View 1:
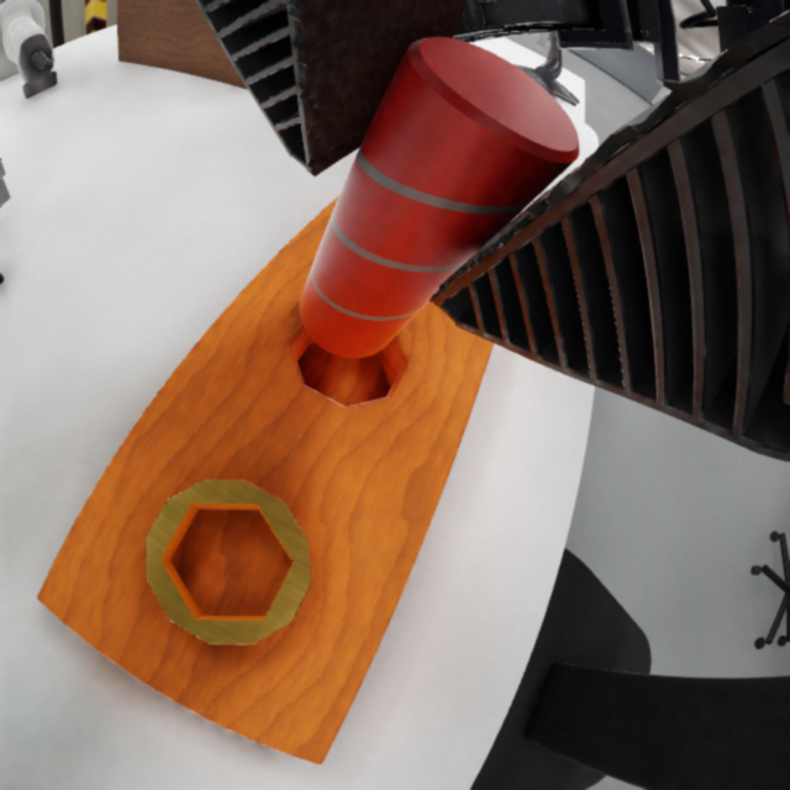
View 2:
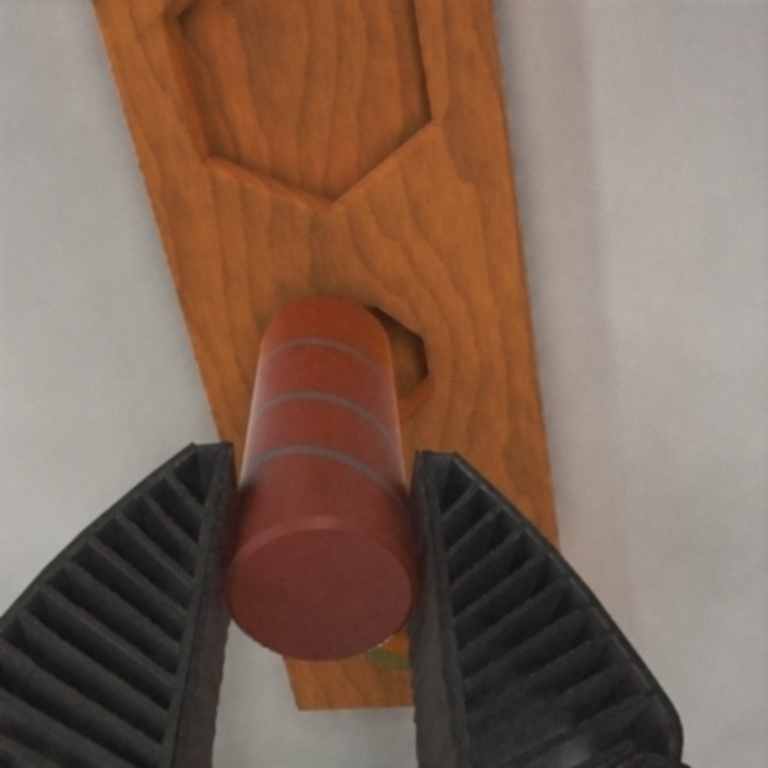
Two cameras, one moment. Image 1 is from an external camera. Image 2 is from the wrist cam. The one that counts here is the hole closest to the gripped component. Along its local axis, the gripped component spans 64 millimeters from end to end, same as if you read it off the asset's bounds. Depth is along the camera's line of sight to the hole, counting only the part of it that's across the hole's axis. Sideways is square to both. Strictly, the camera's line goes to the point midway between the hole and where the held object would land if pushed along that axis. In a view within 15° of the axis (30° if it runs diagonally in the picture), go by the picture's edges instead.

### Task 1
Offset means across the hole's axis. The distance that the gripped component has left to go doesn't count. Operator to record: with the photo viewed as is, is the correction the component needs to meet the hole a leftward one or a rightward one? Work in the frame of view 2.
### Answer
Rightward
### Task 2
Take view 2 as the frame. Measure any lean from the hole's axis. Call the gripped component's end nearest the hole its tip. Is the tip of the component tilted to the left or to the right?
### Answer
The tip is tilted to the left.
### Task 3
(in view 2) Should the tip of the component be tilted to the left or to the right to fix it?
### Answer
The tip should be tilted to the right.
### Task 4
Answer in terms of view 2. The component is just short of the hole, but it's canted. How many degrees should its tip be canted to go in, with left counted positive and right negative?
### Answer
-12°
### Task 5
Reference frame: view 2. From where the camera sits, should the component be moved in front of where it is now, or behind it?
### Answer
behind
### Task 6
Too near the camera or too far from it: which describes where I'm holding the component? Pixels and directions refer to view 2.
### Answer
Too near the camera.
